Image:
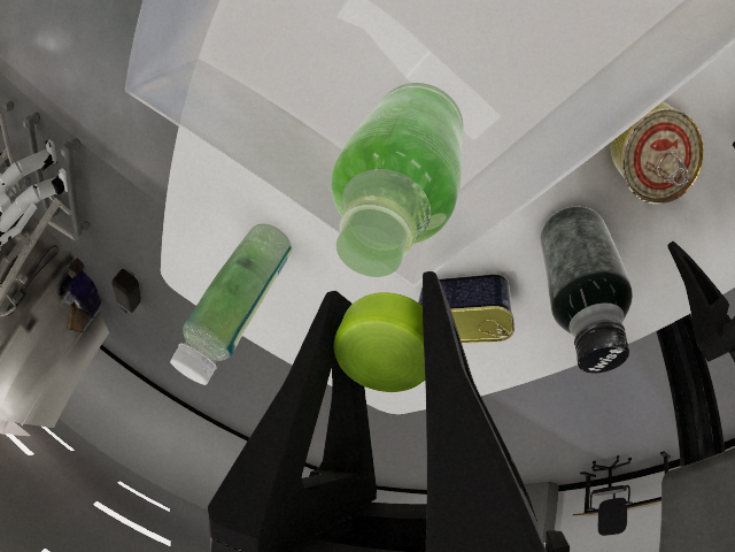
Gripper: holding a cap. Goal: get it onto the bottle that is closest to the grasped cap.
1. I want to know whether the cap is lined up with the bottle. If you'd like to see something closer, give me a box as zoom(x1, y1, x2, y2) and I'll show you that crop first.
zoom(290, 150, 540, 400)
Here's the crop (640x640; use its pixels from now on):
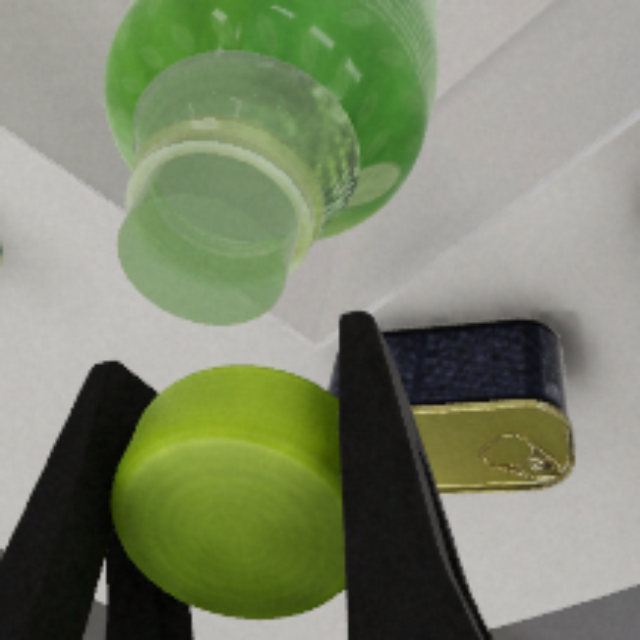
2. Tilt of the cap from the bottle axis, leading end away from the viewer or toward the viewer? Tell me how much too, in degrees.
away, 18 degrees
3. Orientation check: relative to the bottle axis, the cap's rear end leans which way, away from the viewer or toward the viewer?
toward
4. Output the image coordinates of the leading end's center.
(254, 471)
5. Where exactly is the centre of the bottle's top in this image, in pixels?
(199, 264)
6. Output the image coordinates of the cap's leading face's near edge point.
(295, 373)
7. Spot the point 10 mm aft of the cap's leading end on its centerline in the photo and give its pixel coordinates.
(237, 525)
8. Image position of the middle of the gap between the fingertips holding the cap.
(241, 354)
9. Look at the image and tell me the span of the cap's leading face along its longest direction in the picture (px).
249 px
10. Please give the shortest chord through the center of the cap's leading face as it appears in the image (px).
192 px
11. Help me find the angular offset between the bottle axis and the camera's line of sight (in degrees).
45 degrees
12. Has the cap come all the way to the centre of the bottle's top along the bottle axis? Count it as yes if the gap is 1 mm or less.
no
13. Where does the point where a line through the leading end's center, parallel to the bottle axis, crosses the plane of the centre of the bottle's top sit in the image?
(301, 293)
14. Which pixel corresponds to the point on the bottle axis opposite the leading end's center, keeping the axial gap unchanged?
(132, 435)
